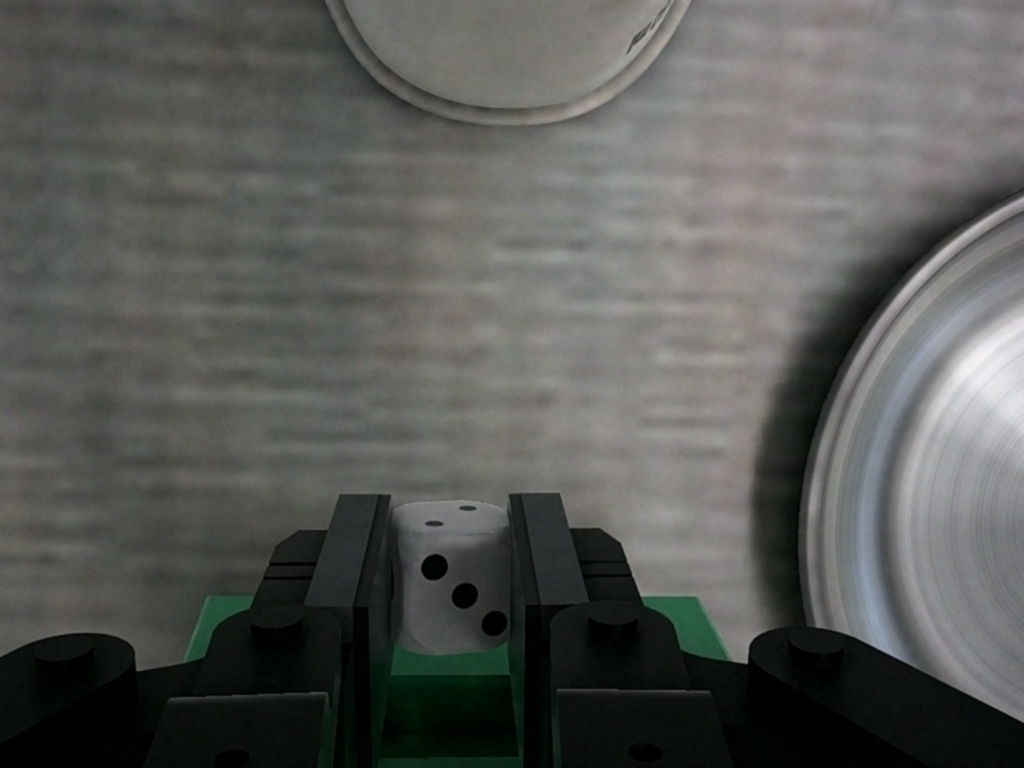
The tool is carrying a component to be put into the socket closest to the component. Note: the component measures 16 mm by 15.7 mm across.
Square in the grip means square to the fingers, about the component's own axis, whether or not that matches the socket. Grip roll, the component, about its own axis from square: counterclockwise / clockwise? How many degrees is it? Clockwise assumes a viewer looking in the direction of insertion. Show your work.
Across its leading end, its midline runs from (388, 637) to (506, 628)
Square in the fingers, that would run from (387, 631) to (508, 633)
So it's rolled about 14° counterclockwise
So: counterclockwise, 14°

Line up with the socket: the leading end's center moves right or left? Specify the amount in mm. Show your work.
Leading end at (448, 632), socket at (448, 713)
Gap along the axis ≈ 12.2 mm
Pushed straight in, it lands at (445, 715)
Its miss has a component of 2.8 px left
Scale that way ≈ 7.44 px/mm
Offset = 2.8 / 7.44 = 0.4 mm
So: right, 0.4 mm

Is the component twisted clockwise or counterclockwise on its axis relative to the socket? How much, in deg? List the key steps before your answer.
Across its leading end, its midline runs from (388, 637) to (506, 628)
Matched to the socket, that would run from (387, 632) to (508, 632)
So it's rolled about 12° counterclockwise
So: counterclockwise, 12°

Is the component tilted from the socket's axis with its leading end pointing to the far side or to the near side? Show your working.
If it were straight, the component would be seen about 63° from end-on
It's seen about 68° from end-on
Its tail end leans 68 - 63 = 5° to the far side, so its leading end points to the near side
So: near side

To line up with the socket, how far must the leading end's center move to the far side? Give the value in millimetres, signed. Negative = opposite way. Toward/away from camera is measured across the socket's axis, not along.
0.6
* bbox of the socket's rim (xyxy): [365, 674, 536, 758]
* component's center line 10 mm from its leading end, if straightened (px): (450, 562)
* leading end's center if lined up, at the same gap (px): (451, 631)
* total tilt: 4°
